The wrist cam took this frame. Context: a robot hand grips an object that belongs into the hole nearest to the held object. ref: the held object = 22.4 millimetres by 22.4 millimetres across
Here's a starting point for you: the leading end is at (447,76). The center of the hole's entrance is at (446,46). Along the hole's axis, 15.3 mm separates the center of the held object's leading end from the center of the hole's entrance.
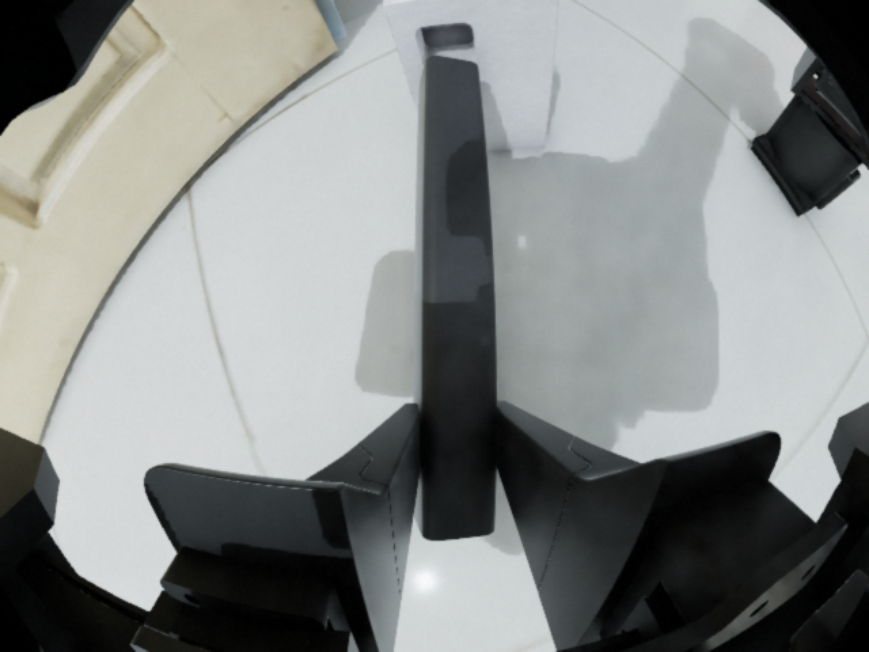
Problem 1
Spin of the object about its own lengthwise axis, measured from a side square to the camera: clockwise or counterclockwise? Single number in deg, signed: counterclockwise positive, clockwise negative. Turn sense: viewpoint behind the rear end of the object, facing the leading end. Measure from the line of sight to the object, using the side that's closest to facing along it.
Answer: -15

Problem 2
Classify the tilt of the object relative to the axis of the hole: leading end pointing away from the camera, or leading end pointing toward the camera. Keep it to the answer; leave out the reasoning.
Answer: toward

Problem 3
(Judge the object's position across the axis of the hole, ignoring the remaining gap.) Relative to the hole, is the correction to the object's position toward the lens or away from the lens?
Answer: Toward the lens

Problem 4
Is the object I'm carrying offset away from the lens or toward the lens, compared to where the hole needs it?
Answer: It's offset away from the lens.

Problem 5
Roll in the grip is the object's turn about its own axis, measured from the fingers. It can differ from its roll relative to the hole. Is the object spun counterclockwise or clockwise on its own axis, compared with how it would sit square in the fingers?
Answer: clockwise

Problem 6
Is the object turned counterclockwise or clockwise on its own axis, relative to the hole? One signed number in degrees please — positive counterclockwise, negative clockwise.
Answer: -21

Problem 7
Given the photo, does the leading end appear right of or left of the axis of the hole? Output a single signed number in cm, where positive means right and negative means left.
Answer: 0.06

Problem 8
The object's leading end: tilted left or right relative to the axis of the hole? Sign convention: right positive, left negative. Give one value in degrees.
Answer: -1

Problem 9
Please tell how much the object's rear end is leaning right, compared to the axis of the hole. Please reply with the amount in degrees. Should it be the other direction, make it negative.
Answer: 1

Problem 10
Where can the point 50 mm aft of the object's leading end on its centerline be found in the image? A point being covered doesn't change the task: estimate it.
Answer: (450,166)

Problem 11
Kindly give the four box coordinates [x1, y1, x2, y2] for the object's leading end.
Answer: [417, 53, 480, 96]

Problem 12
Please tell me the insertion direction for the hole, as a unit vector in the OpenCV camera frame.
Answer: [0.02, -0.98, 0.22]

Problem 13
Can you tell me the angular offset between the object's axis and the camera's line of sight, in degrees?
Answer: 41°

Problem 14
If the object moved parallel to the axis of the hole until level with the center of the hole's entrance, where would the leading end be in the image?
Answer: (447,57)

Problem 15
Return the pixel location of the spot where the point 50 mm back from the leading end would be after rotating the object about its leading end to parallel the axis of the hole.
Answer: (448,160)

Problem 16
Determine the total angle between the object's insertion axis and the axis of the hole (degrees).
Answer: 4°
